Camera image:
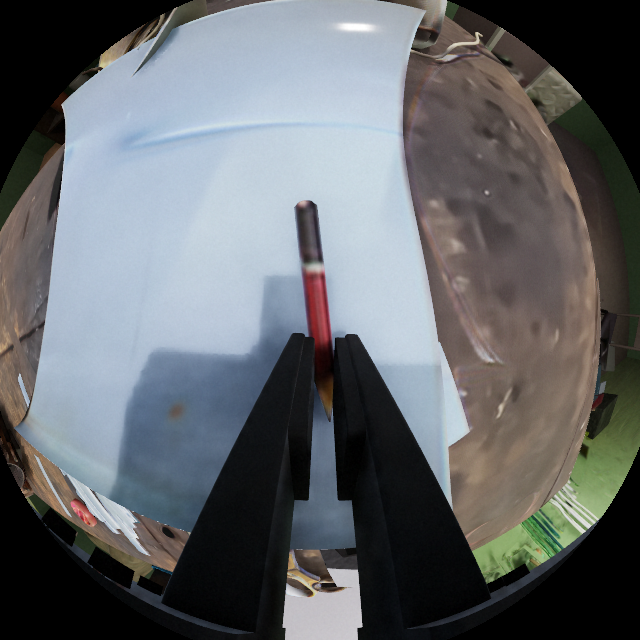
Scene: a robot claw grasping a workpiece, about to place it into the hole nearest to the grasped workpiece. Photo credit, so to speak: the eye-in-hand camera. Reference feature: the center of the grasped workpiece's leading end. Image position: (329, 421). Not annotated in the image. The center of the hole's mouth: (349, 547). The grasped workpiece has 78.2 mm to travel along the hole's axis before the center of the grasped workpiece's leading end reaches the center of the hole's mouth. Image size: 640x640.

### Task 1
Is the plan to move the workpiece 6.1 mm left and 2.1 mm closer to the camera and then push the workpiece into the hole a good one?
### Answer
No. Tilt the workpiece's tail end 6 degrees left and 2 degrees farther from the camera, pivoting on its leading end. Then make that move, and guide it straight in.

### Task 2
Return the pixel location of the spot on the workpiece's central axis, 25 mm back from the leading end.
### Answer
(322, 352)

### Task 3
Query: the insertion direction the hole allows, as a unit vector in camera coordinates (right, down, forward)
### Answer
[0.22, 0.97, 0.06]

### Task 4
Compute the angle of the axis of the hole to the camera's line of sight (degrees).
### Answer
31

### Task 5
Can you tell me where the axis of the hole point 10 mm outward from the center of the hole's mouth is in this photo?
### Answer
(346, 537)

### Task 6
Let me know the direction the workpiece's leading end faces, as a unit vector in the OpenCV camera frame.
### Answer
[0.11, 0.99, 0.10]

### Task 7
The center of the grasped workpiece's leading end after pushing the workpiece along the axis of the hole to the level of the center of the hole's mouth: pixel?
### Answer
(360, 541)
